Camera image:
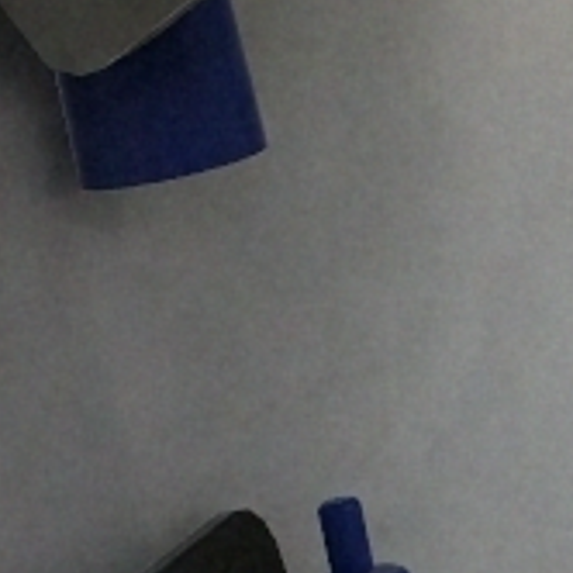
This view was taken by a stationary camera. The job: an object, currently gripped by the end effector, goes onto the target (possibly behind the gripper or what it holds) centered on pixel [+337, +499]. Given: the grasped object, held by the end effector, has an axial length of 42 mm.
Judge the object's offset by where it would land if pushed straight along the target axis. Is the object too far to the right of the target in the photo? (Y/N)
N
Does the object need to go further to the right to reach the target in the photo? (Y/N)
Y
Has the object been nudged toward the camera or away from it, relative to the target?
Away from it
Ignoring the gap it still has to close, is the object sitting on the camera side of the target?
No
